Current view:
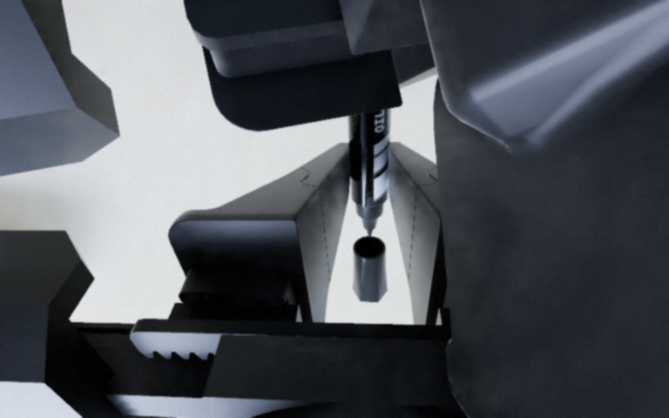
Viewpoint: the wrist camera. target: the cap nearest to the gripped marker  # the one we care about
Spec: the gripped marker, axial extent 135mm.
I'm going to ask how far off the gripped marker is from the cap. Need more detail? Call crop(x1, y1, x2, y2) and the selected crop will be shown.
crop(300, 170, 410, 280)
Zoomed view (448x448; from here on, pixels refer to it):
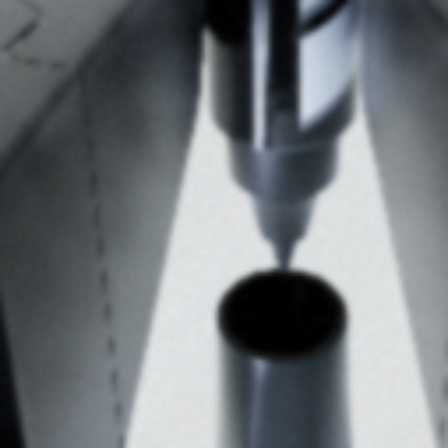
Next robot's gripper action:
It's lined up and straight, so push it straight in.
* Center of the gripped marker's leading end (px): [283, 268]
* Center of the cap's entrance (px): [281, 313]
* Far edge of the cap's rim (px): [281, 274]
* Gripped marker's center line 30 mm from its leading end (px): [282, 45]
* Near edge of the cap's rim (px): [282, 355]
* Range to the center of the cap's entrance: 18.4 cm
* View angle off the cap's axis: 44 degrees
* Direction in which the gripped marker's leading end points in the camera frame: [0.06, 0.74, 0.67]
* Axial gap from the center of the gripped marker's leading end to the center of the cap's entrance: 9 mm
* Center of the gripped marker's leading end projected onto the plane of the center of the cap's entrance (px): [284, 324]
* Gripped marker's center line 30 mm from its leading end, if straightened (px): [280, 41]
